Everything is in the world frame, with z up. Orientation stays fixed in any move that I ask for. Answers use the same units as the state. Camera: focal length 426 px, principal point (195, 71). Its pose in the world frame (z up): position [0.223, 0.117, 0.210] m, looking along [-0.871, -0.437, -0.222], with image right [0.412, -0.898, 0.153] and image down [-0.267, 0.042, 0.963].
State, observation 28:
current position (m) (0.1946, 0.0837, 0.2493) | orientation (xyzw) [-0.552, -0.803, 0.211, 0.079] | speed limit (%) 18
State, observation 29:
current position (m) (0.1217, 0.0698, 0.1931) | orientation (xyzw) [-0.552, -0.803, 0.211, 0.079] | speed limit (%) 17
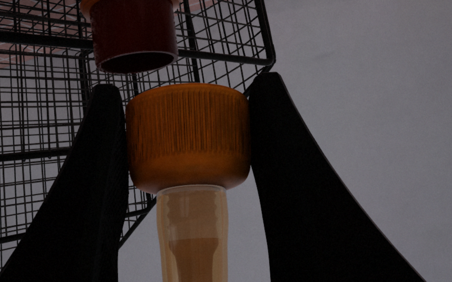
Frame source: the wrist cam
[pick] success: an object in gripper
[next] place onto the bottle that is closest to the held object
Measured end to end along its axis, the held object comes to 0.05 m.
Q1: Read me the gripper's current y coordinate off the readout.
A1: 0.0698
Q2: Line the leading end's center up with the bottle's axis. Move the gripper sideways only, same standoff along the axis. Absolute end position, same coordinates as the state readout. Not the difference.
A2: (0.1077, 0.0770, 0.1931)
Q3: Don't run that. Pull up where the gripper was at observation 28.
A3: (0.1946, 0.0837, 0.2493)
